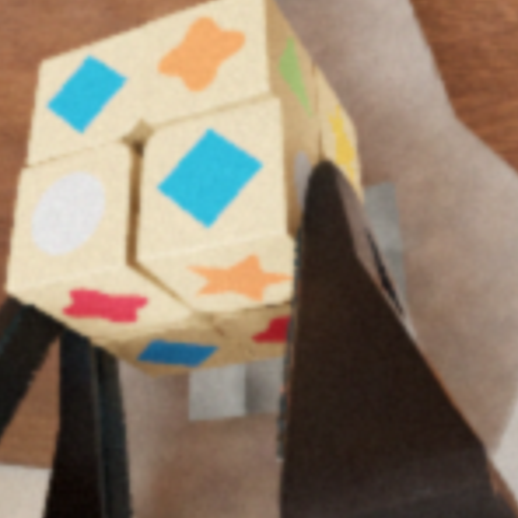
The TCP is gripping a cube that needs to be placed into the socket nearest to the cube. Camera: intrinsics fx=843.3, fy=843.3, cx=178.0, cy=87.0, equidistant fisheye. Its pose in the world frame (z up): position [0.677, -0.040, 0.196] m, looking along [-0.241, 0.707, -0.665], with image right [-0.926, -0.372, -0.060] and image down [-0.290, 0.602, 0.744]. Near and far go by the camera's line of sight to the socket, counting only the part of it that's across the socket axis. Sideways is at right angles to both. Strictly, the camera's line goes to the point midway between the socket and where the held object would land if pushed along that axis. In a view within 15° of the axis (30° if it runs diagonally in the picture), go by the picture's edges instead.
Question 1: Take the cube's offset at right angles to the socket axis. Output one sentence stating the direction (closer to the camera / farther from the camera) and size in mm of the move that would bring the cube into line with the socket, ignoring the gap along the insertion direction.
Move it 2.4 mm closer to the camera.

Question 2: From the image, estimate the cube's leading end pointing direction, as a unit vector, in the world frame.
[-0.76, 0.64, -0.09]

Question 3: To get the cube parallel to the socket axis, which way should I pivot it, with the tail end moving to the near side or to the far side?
far side

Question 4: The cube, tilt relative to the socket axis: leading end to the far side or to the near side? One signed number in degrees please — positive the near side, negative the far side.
-4

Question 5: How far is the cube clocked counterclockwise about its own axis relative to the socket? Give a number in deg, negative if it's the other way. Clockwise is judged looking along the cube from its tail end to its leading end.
1

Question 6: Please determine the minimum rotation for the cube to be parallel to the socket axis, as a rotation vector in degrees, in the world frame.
[3, 4, 0]
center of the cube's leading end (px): [256, 251]
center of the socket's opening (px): [294, 300]
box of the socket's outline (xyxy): [186, 179, 413, 422]
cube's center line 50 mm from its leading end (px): [136, 133]
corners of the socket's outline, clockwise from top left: [198, 227], [394, 179], [413, 388], [186, 422]
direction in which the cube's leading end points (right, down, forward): [0.47, 0.54, 0.70]
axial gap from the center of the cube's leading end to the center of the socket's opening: 1.99 cm
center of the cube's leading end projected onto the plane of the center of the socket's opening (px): [291, 291]
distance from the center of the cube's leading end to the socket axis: 0.25 cm
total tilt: 5°
